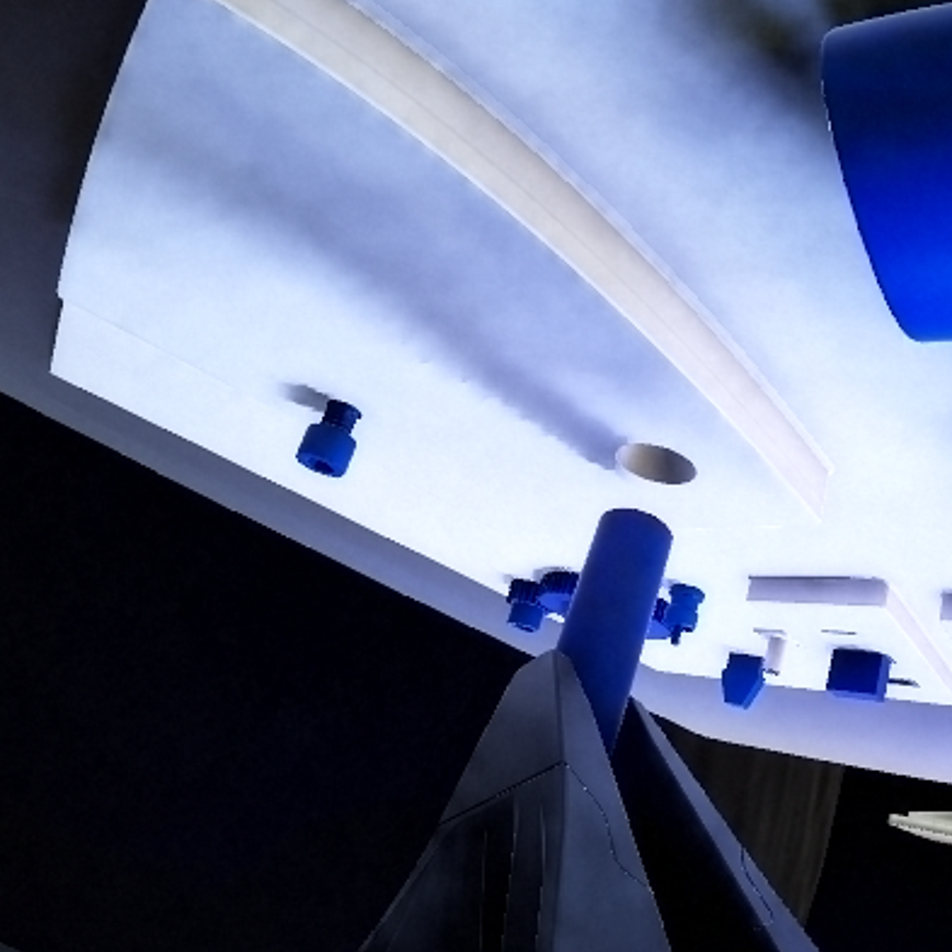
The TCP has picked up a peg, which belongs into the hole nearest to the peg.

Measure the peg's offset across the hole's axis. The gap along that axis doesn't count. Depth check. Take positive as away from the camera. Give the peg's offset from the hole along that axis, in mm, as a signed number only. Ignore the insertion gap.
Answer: +5.6
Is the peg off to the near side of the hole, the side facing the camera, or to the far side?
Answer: far
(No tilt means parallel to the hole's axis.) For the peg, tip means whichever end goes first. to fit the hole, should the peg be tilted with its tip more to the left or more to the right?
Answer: left
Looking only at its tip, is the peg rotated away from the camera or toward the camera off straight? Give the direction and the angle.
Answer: Away from the camera, 11°
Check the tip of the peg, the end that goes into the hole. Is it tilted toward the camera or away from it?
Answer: Away from it
